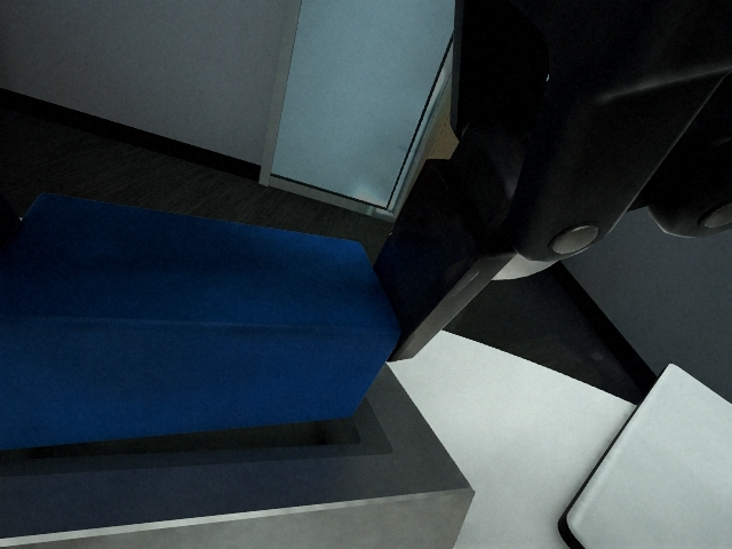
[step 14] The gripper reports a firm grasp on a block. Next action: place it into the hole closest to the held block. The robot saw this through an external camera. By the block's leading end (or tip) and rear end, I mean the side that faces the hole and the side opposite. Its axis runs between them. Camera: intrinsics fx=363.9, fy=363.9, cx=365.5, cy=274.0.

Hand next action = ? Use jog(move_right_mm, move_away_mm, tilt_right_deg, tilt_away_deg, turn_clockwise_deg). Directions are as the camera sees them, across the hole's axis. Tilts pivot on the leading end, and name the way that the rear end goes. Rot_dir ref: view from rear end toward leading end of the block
jog(-0.1, 0.5, -2, 21, 6)

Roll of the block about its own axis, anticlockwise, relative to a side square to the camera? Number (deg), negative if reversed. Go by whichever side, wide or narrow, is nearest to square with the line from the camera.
+10

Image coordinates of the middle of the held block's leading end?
x=210, y=368

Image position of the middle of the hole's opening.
x=206, y=393

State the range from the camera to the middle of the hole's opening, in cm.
9.1 cm

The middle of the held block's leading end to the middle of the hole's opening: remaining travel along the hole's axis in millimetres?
6.6 mm

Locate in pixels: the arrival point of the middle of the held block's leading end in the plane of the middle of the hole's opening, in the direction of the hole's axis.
x=206, y=395

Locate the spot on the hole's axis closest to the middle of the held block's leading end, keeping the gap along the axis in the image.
x=209, y=367

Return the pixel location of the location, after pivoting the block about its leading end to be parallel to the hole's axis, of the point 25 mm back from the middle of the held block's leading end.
x=226, y=257
